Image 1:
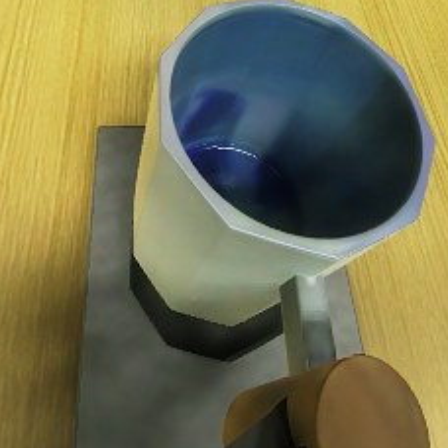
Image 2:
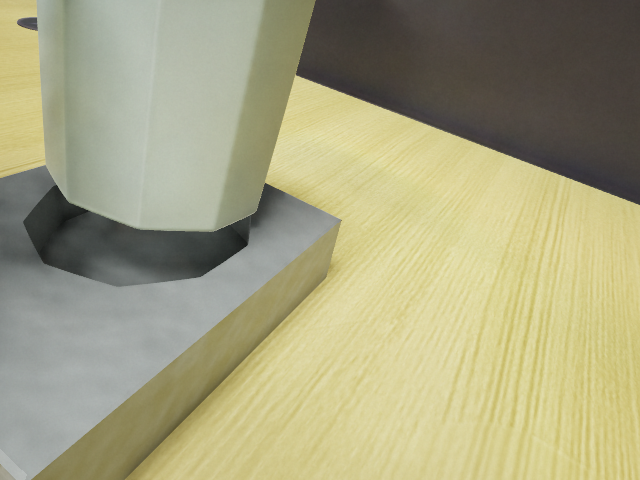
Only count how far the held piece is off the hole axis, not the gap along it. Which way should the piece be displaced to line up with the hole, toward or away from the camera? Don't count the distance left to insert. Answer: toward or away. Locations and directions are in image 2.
toward

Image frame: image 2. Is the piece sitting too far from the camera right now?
Yes

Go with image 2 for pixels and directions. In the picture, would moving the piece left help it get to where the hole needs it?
Yes

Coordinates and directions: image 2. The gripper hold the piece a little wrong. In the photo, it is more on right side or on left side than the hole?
Right side

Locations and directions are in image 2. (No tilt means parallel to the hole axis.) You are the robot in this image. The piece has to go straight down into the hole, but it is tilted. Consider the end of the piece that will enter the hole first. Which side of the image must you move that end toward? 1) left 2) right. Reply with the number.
2

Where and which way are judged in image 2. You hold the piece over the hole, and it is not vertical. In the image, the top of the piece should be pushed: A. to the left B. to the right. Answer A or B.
A

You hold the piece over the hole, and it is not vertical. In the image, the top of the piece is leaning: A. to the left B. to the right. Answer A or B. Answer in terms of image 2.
B
